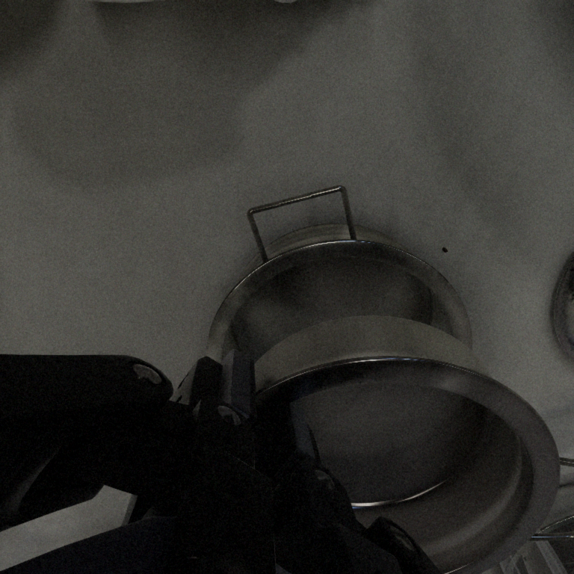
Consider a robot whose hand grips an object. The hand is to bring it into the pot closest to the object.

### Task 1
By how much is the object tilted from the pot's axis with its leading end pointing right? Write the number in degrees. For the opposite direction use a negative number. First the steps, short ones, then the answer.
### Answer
Leading end at (362, 420)
30 mm back along its center line: (374, 500)
If it were straight, that would be at (379, 496)
The difference has a component of 5.2 px left
At about 3.66 px/mm, that's 5.2 / 3.66 = 1.4 mm
Its back end leans asin(1.4 / 30) = 3° that way, so its leading end points right
So: 3
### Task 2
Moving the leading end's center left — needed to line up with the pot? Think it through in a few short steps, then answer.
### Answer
Leading end at (362, 420), pot at (339, 363)
Gap along the axis ≈ 26.7 mm
Pushed straight in, it lands at (352, 371)
Its miss has a component of 11.4 px right
Scale that way ≈ 2.69 px/mm
Offset = 11.4 / 2.69 = 4.2 mm
So: Yes
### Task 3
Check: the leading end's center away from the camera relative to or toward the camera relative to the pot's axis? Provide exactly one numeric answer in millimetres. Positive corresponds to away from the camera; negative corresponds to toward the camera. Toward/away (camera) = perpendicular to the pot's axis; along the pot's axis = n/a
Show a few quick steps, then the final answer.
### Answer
Leading end at (362, 420), pot at (339, 363)
Gap along the axis ≈ 26.7 mm
Pushed straight in, it lands at (352, 371)
Its miss has a component of 9.5 px away from the camera
Scale that way ≈ 2.17 px/mm
Offset = 9.5 / 2.17 = 4.4 mm
So: 4.4
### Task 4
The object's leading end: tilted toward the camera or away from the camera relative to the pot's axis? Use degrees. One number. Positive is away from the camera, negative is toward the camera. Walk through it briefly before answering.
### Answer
Leading end at (362, 420)
30 mm back along its center line: (374, 500)
If it were straight, that would be at (379, 496)
The difference has a component of 2.9 px away from the camera
At about 2.51 px/mm, that's 2.9 / 2.51 = 1.2 mm
Its back end leans asin(1.2 / 30) = 2° that way, so its leading end points toward the camera
So: -2
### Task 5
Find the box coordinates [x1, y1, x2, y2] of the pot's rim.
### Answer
[222, 258, 457, 449]
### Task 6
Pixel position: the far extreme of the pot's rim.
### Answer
(356, 448)
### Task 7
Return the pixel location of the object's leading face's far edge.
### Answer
(378, 502)
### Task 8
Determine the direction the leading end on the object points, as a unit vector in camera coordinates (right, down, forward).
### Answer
[0.02, -0.50, 0.86]
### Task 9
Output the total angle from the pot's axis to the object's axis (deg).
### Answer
3°
